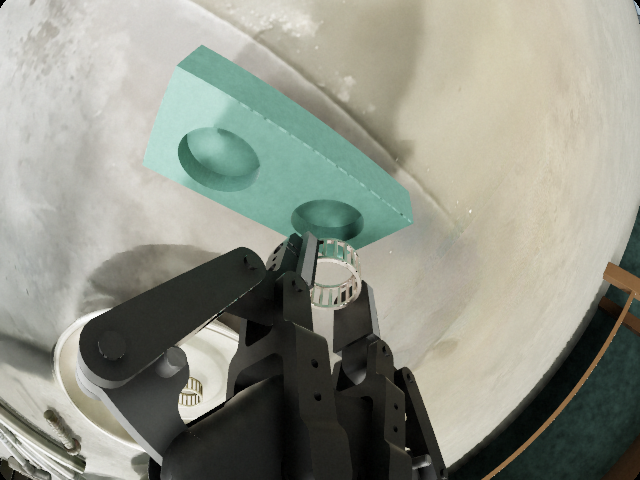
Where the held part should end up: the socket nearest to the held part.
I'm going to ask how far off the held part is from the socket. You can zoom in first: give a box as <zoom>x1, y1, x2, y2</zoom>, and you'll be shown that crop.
<zoom>250, 170, 420, 340</zoom>
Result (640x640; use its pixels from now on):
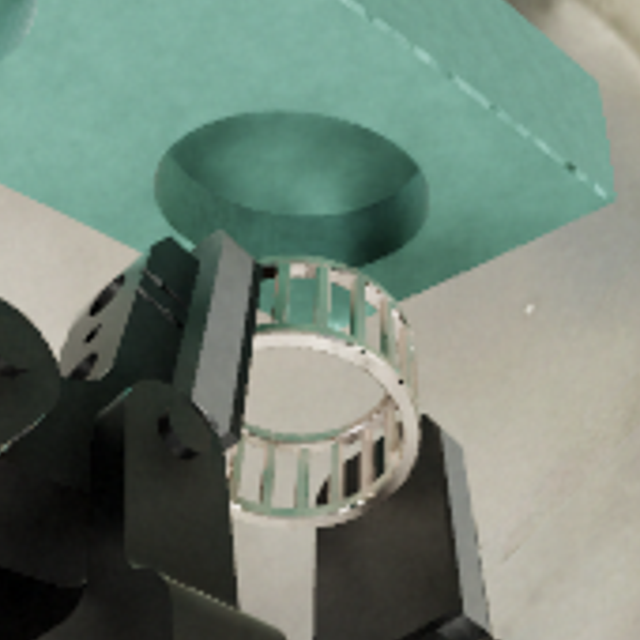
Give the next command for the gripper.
Swing the held part's tail end 27 deg farther from the camera, pivoting on its leading end. Shift the held part 2.3 mm left and 13.4 mm closer to the camera. Then guide it straight in.
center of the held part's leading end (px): (296, 355)
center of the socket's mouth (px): (291, 201)
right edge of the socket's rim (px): (429, 211)
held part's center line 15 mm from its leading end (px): (290, 424)
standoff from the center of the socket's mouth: 16.9 mm
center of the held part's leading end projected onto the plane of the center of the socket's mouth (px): (303, 254)
